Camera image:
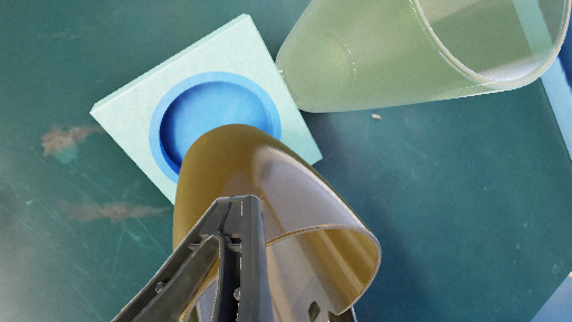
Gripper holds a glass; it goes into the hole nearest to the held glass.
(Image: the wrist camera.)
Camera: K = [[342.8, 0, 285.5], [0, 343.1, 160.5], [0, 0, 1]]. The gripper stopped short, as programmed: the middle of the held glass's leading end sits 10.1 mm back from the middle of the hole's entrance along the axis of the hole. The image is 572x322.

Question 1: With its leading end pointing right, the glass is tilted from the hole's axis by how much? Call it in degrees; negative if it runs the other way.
-1
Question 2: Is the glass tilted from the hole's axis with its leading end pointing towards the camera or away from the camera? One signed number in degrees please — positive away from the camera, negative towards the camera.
-13
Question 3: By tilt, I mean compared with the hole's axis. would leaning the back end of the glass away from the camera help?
no
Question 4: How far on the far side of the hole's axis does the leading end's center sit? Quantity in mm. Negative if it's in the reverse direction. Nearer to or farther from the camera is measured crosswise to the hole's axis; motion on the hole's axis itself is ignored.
10.9
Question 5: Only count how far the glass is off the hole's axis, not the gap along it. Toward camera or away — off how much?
10.9 mm away from the camera.
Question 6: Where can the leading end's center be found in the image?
(230, 163)
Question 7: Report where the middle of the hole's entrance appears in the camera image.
(219, 137)
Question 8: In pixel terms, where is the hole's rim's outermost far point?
(237, 182)
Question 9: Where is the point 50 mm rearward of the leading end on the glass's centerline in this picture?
(262, 236)
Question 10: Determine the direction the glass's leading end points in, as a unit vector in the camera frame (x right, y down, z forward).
[-0.38, -0.59, 0.71]
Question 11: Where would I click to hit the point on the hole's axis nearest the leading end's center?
(222, 145)
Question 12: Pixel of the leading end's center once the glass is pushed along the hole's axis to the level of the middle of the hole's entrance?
(226, 154)
